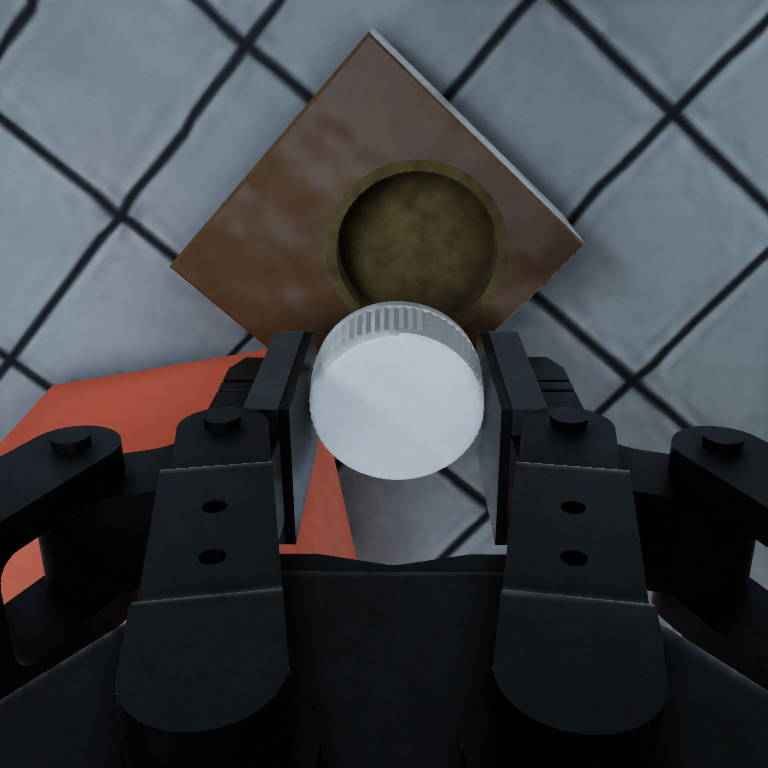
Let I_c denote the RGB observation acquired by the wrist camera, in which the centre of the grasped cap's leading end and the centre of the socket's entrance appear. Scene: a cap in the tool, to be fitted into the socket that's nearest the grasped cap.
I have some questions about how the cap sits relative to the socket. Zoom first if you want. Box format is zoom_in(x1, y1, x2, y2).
zoom_in(160, 120, 610, 570)
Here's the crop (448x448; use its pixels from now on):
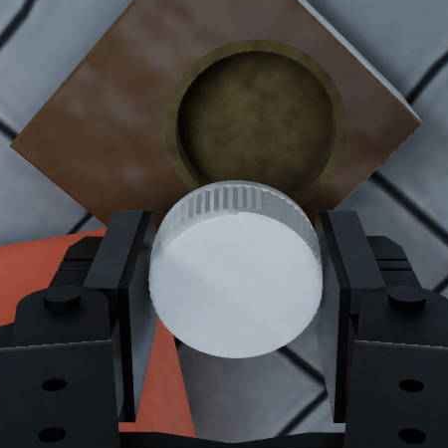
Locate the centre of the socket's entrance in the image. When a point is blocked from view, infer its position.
(255, 132)
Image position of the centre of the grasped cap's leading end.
(236, 254)
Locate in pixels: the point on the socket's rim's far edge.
(257, 207)
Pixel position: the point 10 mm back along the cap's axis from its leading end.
(236, 283)
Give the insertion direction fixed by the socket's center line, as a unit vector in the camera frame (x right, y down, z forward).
[0.02, -0.40, 0.92]
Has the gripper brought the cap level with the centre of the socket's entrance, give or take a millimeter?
No
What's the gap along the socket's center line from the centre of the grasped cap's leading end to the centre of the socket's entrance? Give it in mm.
21 mm
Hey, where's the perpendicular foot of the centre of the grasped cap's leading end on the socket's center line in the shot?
(257, 164)
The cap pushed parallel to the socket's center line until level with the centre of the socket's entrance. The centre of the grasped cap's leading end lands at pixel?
(236, 213)
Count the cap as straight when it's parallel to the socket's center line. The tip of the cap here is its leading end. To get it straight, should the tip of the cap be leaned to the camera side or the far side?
Lean it 6° to the far side.
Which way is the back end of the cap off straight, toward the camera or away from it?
Away from the camera, by 6°.
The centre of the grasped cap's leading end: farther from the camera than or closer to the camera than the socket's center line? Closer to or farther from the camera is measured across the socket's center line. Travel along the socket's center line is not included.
Farther
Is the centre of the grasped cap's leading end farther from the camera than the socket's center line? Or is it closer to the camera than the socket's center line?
Farther
